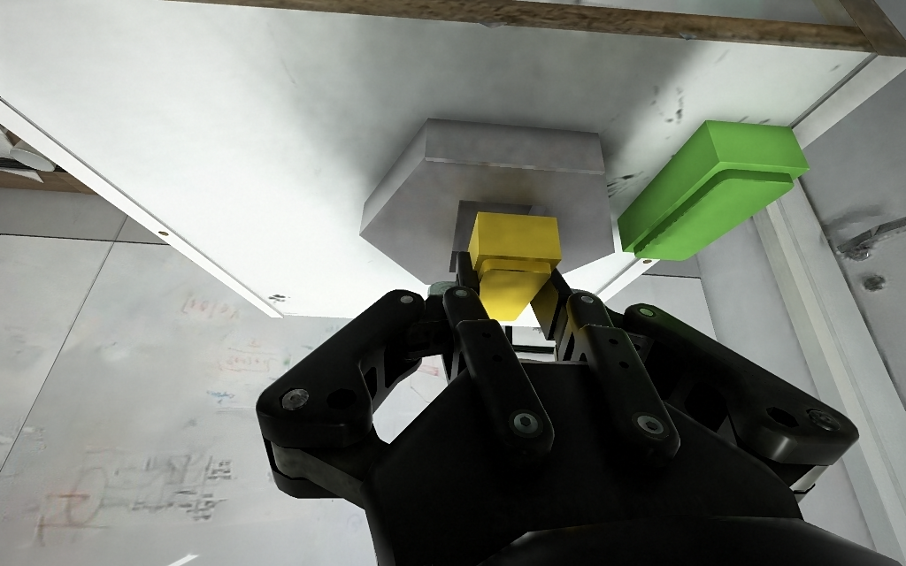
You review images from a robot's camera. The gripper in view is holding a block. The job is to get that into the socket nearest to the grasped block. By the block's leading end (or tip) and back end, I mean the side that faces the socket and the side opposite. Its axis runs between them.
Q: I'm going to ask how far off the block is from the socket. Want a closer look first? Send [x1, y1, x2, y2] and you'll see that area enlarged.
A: [400, 90, 650, 340]
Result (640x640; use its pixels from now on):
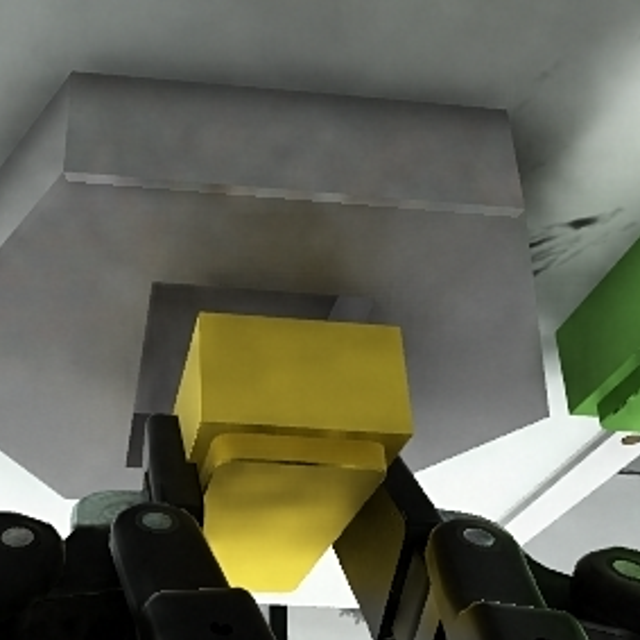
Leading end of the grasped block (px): [256, 420]
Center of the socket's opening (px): [229, 397]
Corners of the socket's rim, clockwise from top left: [152, 281], [376, 298], [281, 477], [125, 467]
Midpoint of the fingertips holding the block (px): [256, 465]
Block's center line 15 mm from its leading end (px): [259, 493]
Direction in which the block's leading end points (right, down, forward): [0.02, -0.91, 0.42]
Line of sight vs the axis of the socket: 60°
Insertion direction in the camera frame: [0.03, -0.91, 0.40]
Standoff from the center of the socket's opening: 7.0 mm
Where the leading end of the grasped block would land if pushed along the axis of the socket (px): [255, 388]
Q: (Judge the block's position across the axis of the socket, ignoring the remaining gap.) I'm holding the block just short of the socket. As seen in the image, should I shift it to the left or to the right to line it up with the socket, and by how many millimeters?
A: To the left, 5.2 mm
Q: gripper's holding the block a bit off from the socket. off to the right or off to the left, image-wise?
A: to the right
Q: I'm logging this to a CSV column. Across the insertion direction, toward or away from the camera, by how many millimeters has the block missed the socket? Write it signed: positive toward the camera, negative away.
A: 3.3
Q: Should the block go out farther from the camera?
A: Yes
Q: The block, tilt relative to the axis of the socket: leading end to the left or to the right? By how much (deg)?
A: 1° left
